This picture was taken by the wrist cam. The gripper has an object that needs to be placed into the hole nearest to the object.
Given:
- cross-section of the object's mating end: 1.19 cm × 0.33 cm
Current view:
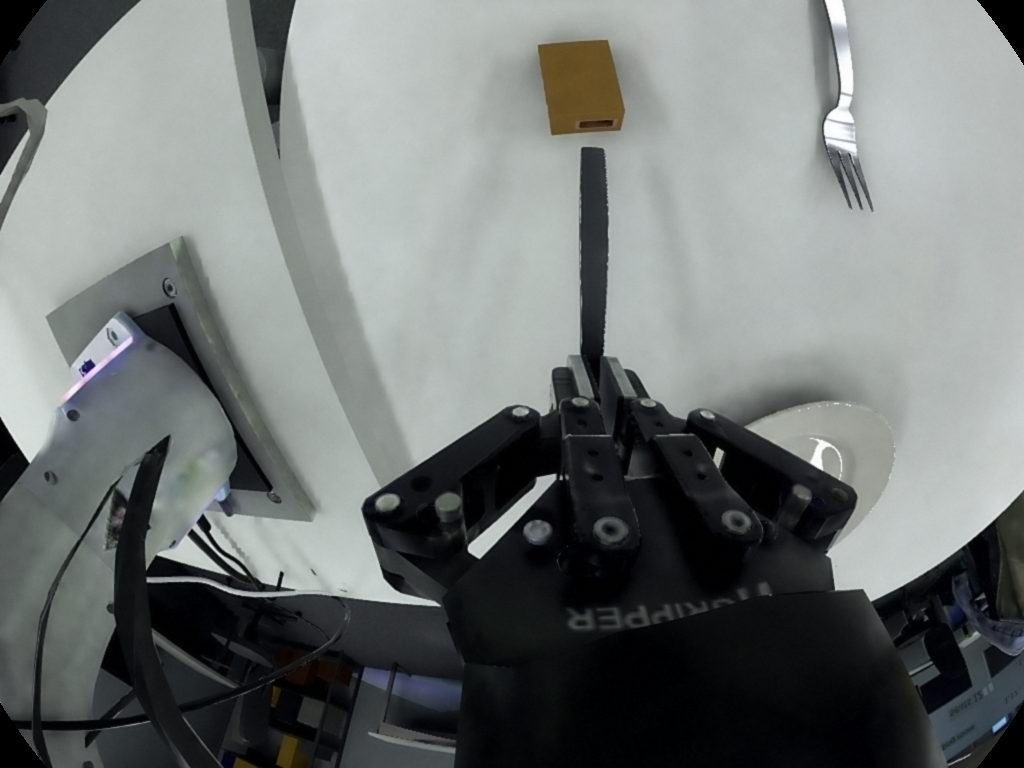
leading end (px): (592, 148)
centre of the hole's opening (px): (596, 124)
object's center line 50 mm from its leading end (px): (594, 260)
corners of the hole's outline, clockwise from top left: (579, 121), (613, 119), (612, 126), (579, 128)
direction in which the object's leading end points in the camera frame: [0.02, -0.99, -0.11]
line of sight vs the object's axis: 63 degrees
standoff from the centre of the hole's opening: 14 mm
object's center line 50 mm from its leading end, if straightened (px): (608, 259)
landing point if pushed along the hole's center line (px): (587, 121)
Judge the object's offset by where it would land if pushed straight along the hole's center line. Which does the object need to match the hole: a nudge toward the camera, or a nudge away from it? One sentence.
It needs a nudge away from the camera.
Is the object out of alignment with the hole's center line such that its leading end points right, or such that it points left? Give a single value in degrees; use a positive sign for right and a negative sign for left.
7
